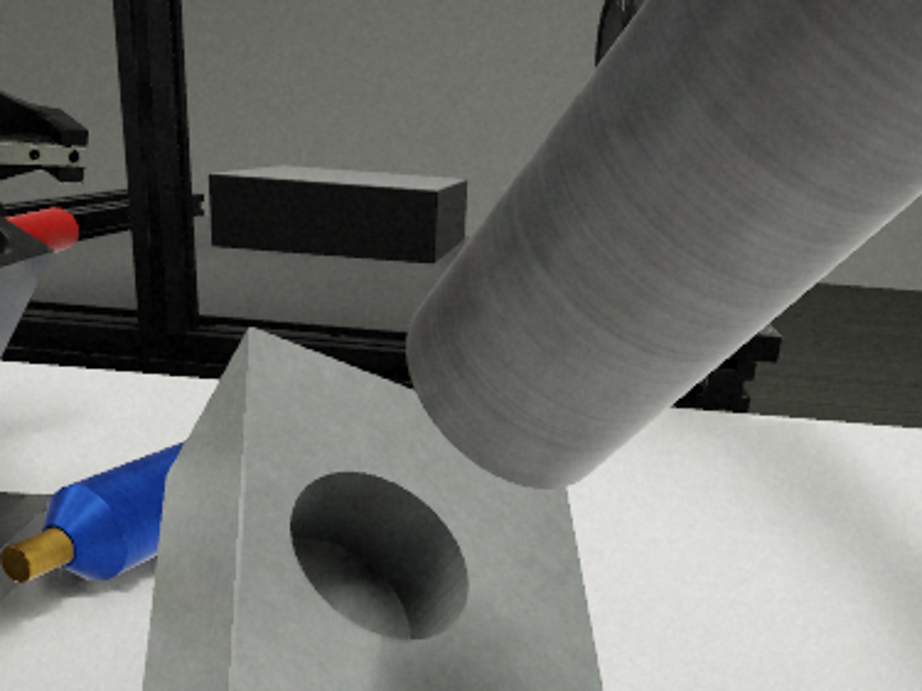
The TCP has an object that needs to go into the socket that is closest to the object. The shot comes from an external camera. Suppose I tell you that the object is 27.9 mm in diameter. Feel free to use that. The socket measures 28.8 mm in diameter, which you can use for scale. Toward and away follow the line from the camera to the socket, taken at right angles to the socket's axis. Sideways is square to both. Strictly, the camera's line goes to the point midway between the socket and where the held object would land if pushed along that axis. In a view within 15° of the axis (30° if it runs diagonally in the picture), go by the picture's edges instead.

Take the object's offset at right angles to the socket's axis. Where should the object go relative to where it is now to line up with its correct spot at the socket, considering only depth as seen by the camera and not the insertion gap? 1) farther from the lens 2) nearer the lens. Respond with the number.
1
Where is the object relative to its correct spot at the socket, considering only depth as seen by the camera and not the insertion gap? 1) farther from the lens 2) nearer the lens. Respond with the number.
2
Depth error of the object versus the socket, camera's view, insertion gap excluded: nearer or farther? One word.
nearer
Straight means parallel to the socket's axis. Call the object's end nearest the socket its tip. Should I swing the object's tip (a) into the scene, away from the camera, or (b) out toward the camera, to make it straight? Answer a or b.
b
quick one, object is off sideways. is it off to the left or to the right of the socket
to the left
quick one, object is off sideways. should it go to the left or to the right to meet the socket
to the right
